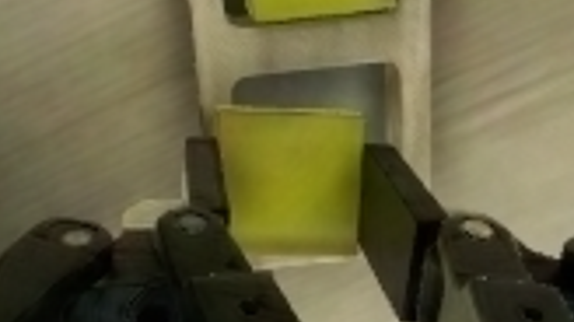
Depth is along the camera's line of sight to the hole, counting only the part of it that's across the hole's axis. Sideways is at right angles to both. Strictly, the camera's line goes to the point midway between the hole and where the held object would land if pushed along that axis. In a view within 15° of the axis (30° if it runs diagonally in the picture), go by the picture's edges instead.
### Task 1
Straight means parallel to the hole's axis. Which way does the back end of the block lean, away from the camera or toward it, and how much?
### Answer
Toward the camera, 13 degrees.
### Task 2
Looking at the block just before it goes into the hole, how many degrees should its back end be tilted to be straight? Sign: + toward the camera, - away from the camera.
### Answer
-13°
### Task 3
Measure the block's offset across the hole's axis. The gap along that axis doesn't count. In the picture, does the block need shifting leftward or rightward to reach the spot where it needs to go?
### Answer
It needs shifting rightward.
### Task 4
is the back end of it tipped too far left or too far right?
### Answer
right
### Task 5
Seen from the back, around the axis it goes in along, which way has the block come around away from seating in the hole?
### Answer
Clockwise
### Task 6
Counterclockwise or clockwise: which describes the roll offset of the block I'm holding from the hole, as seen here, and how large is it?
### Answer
Clockwise, 9°.
